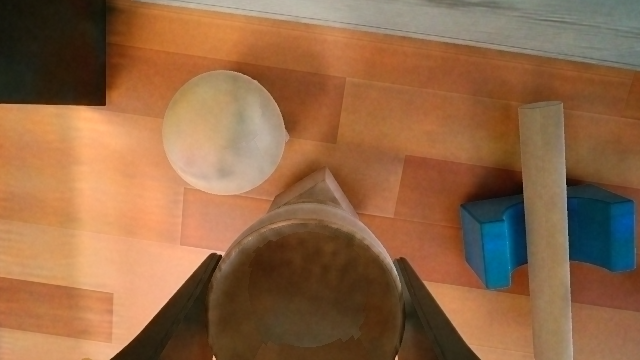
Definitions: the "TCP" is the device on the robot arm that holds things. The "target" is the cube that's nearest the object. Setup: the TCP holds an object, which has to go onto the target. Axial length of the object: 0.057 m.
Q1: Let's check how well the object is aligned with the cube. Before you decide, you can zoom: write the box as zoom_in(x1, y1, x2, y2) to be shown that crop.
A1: zoom_in(130, 20, 470, 360)
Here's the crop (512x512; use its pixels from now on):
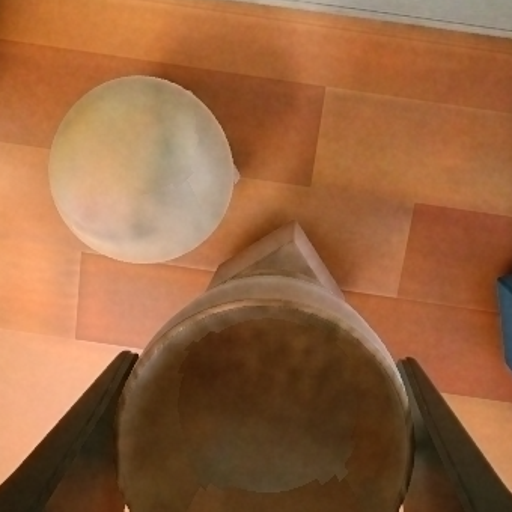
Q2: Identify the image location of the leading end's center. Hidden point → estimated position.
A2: (272, 350)
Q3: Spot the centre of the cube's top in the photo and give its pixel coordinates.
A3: (276, 313)
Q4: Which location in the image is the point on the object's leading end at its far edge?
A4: (262, 430)
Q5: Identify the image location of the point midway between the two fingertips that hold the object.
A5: (264, 362)
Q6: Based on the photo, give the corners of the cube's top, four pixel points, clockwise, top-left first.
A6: (201, 293), (294, 240), (351, 333), (260, 382)
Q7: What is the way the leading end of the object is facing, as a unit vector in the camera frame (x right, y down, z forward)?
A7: [0.00, -0.09, 1.00]
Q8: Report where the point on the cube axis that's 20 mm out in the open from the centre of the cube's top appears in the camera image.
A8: (272, 342)
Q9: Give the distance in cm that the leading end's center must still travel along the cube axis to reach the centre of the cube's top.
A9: 1.23 cm
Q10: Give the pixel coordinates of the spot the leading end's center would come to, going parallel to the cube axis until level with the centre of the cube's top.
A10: (275, 332)
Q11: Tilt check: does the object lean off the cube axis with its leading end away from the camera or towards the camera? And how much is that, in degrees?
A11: Away, 8 deg
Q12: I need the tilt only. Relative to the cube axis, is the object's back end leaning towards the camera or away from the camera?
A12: Towards
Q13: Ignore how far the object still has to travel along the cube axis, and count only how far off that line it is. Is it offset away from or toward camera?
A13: Away
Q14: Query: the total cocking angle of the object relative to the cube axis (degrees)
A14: 8 deg
